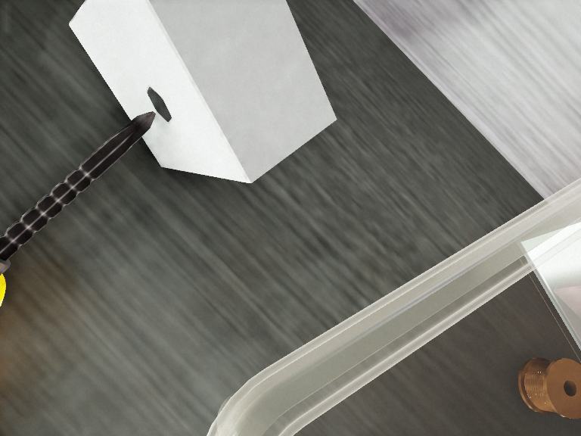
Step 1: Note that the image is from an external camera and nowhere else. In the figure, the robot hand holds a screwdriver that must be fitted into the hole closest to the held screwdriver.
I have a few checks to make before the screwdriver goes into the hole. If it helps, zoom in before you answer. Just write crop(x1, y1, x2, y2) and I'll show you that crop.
crop(30, 30, 180, 180)
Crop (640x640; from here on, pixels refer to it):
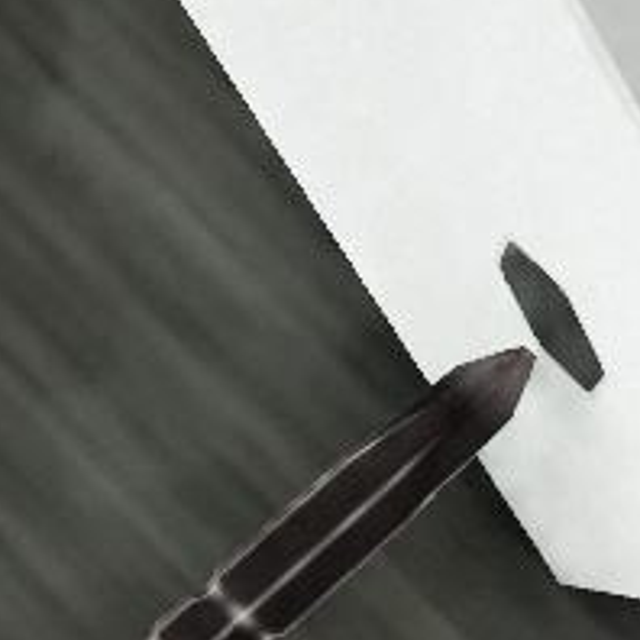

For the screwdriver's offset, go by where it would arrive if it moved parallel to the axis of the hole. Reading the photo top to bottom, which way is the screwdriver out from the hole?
Toward the bottom

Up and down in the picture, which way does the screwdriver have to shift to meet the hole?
Up

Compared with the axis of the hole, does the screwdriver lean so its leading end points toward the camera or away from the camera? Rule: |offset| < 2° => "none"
toward

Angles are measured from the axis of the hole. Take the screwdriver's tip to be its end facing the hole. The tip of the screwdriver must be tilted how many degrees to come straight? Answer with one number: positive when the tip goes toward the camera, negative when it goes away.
-8°

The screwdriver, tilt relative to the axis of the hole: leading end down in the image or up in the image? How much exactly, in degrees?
10° up

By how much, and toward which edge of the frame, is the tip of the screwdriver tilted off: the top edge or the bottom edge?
10° toward the top edge

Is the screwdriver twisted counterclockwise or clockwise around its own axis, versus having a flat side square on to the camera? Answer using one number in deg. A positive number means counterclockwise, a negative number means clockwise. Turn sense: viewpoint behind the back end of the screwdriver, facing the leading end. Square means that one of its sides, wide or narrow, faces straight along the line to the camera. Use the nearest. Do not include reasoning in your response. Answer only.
-21

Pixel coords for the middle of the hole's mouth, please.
[551, 318]

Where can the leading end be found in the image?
[530, 351]

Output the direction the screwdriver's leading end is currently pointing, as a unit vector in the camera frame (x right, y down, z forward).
[0.68, -0.71, 0.19]

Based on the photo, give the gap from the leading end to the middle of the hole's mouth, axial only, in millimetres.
2

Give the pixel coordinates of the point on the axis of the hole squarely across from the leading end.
[525, 334]

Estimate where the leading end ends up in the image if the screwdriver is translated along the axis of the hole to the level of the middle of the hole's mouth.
[555, 335]

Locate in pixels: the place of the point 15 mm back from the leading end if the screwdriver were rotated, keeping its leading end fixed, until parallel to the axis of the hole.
[337, 467]
